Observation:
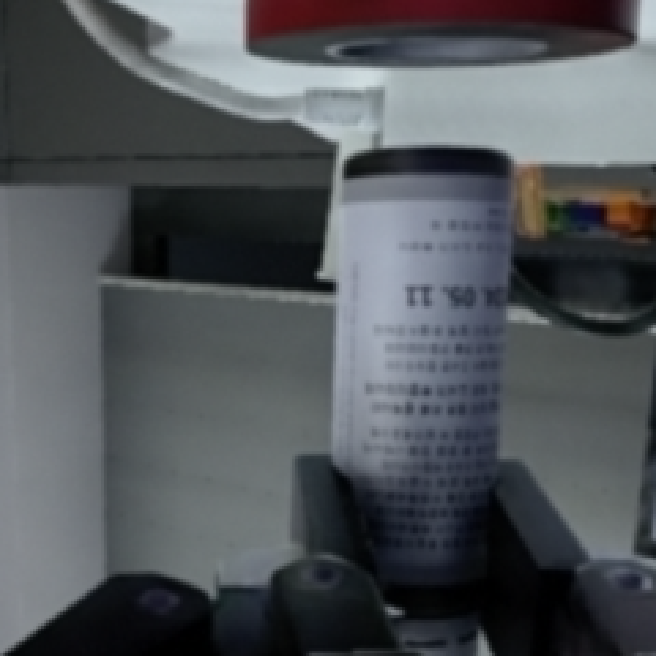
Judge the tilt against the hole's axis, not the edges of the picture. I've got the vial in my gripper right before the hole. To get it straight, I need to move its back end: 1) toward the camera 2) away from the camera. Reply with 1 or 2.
2
